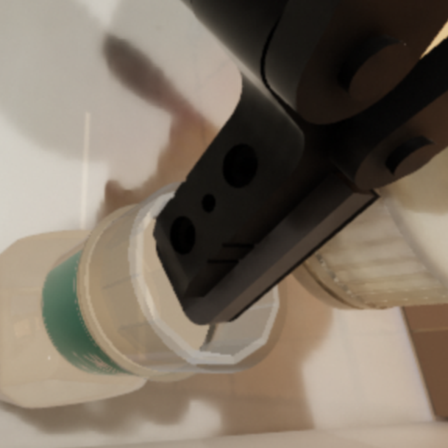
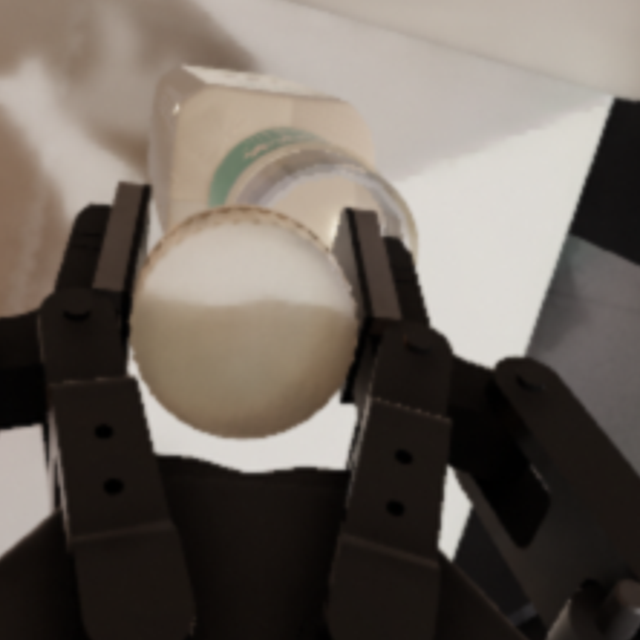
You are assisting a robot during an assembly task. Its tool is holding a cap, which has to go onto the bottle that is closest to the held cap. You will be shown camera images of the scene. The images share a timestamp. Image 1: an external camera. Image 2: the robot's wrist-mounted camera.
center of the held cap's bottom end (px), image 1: (322, 205)
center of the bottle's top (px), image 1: (212, 268)
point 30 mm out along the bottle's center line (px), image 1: (348, 223)
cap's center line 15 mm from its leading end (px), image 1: (404, 183)
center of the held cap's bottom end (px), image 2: (240, 309)
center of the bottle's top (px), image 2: (330, 253)
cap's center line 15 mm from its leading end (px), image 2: (244, 328)
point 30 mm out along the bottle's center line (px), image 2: (370, 295)
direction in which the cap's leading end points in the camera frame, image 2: [-0.07, -0.18, 0.98]
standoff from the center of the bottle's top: 13.6 mm
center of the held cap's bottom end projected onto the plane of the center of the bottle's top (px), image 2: (231, 288)
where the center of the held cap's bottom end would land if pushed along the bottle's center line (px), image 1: (272, 225)

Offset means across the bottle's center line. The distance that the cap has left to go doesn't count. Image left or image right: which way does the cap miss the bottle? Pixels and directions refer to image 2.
Image left

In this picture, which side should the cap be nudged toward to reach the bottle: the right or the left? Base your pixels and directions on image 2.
It should be nudged toward the right.

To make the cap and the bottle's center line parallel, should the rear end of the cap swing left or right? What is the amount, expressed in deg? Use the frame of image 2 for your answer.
right, 5°

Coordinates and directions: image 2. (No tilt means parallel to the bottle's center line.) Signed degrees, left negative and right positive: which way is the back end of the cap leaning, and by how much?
-5°

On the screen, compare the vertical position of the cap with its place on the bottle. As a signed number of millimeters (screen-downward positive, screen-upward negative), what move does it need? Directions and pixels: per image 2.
-6.6 mm

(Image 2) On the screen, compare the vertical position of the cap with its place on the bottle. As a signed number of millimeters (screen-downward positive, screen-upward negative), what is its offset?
+6.6 mm

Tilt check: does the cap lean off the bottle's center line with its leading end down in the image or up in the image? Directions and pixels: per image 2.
down

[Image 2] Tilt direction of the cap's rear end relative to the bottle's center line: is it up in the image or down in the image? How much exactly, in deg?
up, 5°

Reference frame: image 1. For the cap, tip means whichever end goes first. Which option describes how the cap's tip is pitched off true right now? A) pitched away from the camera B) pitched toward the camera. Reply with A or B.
B
